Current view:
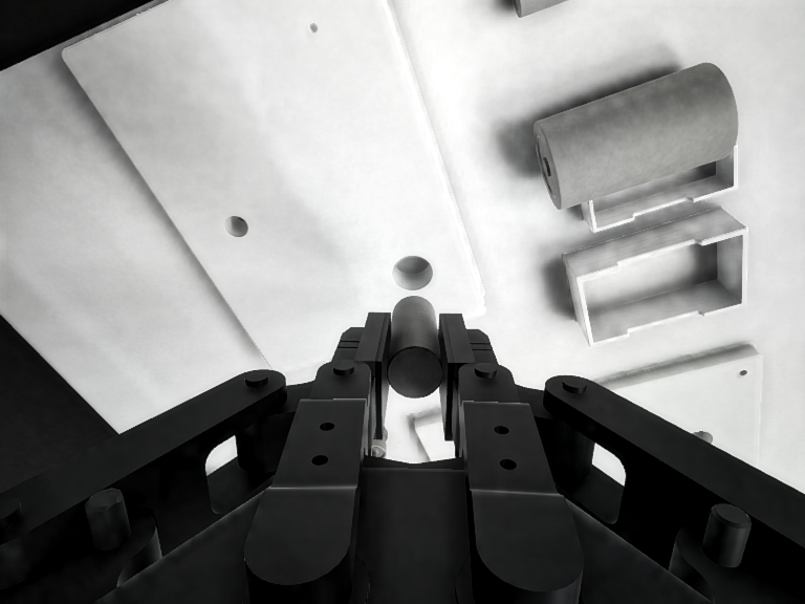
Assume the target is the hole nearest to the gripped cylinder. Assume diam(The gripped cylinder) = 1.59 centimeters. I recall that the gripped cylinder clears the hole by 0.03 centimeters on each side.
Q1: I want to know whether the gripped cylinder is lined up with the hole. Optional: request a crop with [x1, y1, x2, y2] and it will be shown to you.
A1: [310, 200, 560, 450]
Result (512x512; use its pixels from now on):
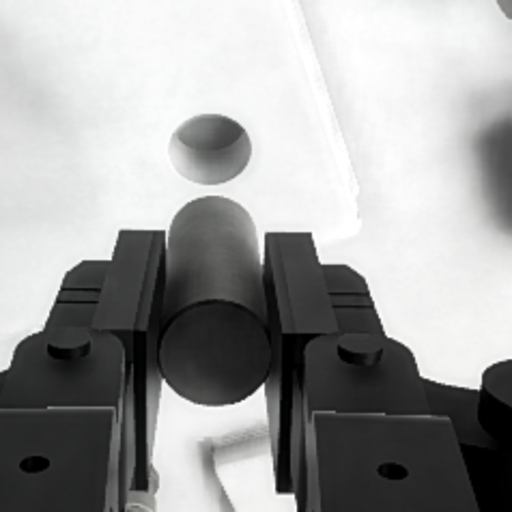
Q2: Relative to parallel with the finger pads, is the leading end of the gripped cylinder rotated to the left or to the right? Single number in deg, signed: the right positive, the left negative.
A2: -1
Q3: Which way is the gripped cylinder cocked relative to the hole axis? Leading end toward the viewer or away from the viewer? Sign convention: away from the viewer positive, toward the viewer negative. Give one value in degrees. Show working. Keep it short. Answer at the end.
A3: If it were straight, the gripped cylinder would be seen about 36° from end-on
It's seen about 19° from end-on
Its tail end leans 36 - 19 = 17° toward the viewer, so its leading end points away from the viewer
Answer: 17
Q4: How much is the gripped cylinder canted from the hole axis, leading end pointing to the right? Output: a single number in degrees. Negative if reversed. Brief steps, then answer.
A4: Leading end at (212, 237)
30 mm back along its center line: (214, 301)
If it were straight, that would be at (216, 349)
The difference has a component of 0.9 px to the left
At about 6.49 px/mm, that's 0.9 / 6.49 = 0.1 mm
Its tail end leans asin(0.1 / 30) = 0° that way
Answer: 0
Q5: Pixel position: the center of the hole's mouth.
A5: (209, 150)
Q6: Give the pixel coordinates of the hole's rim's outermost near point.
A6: (208, 114)
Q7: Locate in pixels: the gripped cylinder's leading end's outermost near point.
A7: (211, 194)
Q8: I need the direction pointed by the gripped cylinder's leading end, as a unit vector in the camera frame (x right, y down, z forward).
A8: [0.01, -0.30, 0.95]
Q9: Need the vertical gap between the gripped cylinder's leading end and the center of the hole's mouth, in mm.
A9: 30.3
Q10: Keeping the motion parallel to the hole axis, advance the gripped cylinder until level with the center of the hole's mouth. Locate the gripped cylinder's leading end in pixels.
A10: (209, 149)
